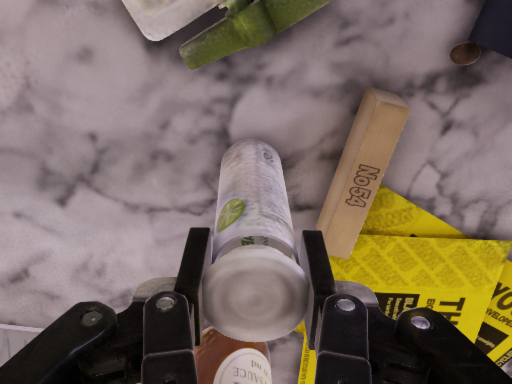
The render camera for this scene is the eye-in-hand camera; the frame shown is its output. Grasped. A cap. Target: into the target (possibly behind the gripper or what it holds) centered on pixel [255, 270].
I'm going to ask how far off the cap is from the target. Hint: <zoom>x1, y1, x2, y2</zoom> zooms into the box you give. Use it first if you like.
<zoom>170, 200, 330, 360</zoom>
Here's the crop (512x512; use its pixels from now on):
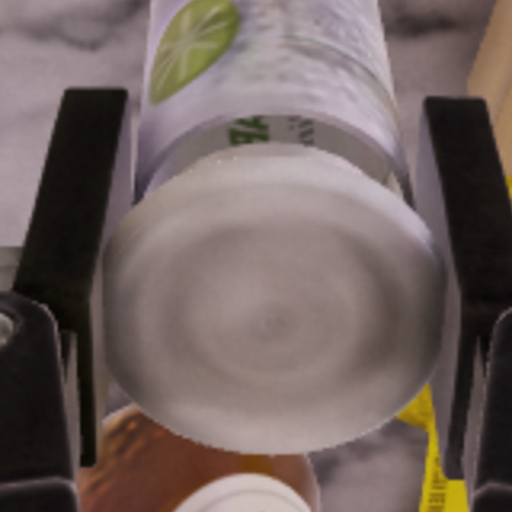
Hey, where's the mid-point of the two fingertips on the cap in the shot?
[271, 159]
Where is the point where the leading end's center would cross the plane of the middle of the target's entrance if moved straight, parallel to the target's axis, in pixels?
[271, 238]
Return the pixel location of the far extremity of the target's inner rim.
[276, 329]
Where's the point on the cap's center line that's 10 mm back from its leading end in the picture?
[271, 317]
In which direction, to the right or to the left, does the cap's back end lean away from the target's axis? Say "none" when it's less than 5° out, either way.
none
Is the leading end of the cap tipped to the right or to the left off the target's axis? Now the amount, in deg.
1° right
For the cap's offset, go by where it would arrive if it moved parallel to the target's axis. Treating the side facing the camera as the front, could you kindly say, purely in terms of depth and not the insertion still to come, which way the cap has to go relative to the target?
Toward the front
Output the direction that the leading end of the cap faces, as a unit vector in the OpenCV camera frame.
[0.00, -0.45, 0.89]
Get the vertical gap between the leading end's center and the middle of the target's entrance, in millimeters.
3
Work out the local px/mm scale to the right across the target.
9.6
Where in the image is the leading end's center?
[271, 254]
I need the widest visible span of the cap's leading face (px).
265
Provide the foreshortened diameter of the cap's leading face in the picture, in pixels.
215
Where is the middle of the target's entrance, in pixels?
[273, 226]
